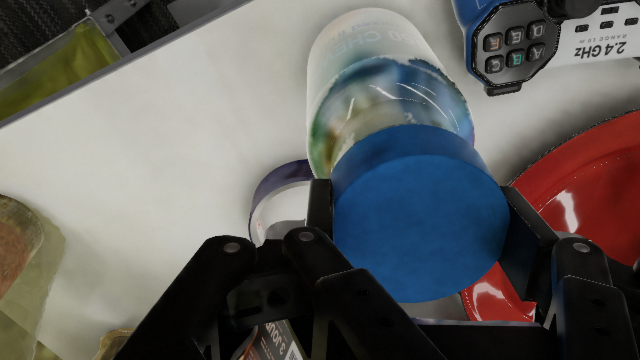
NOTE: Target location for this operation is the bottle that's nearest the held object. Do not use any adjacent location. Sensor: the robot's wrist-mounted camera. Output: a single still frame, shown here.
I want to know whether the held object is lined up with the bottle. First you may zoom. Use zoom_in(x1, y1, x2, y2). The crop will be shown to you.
zoom_in(240, 70, 470, 300)
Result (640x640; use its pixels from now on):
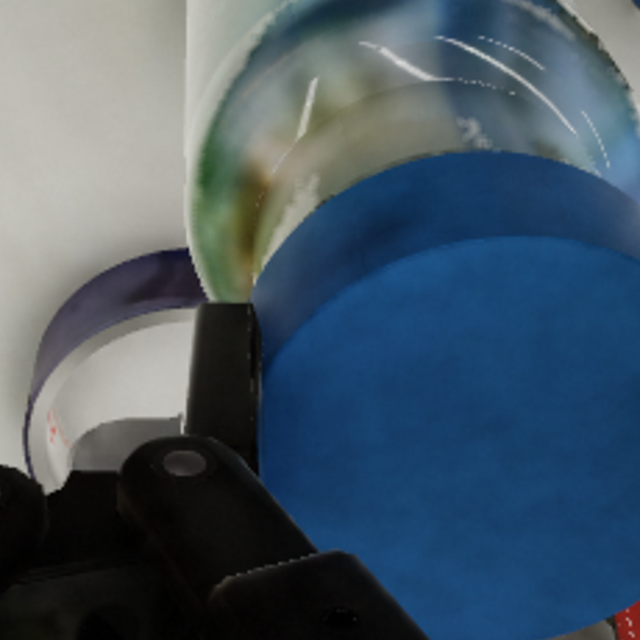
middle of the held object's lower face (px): [463, 360]
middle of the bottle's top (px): [450, 323]
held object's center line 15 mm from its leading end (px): [482, 427]
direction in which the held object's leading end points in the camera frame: [0.01, -0.50, 0.86]
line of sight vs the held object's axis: 34 degrees
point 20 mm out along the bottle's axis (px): [477, 414]
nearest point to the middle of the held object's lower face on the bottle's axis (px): [459, 352]
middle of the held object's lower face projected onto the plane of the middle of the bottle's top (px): [454, 330]

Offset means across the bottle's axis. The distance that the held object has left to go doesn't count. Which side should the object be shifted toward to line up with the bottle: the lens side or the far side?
the lens side

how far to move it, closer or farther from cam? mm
closer, 1.4 mm

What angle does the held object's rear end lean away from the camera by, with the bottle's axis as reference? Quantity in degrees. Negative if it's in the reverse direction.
-3

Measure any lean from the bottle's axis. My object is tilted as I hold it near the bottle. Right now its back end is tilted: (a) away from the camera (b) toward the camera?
b
